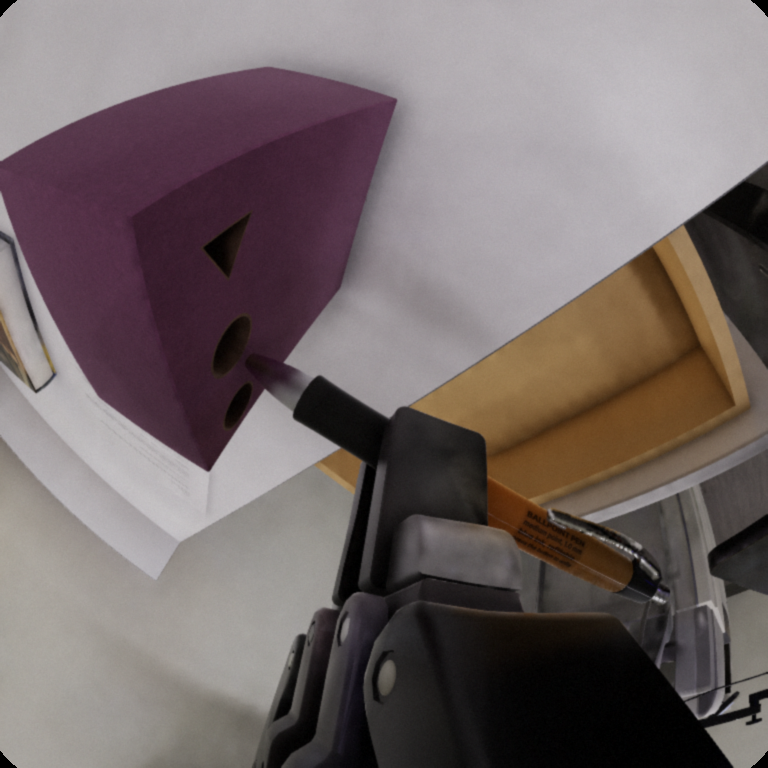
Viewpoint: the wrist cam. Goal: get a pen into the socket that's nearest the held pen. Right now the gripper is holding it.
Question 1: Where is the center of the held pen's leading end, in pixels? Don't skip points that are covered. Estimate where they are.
(249, 359)
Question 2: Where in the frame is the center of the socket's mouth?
(232, 346)
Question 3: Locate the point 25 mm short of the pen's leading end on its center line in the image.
(336, 415)
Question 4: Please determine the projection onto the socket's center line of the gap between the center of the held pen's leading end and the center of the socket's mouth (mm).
1.7 mm
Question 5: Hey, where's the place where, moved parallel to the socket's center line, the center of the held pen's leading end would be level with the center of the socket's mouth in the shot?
(243, 356)
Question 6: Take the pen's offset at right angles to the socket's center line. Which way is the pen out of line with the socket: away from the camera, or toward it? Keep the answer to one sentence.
It is out of line away from the camera.
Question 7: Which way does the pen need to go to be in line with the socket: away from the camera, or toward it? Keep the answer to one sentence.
It needs to go toward the camera.
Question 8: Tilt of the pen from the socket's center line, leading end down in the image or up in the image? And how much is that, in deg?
up, 5°
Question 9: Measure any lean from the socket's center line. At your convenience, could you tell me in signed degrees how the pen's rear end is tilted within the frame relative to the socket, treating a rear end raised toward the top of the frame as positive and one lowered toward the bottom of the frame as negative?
-5°
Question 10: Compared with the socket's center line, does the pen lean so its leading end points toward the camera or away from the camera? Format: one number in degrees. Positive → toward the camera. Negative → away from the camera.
-3
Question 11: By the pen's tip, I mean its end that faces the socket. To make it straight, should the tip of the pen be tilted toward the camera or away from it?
The tip should be tilted 3° toward the camera.
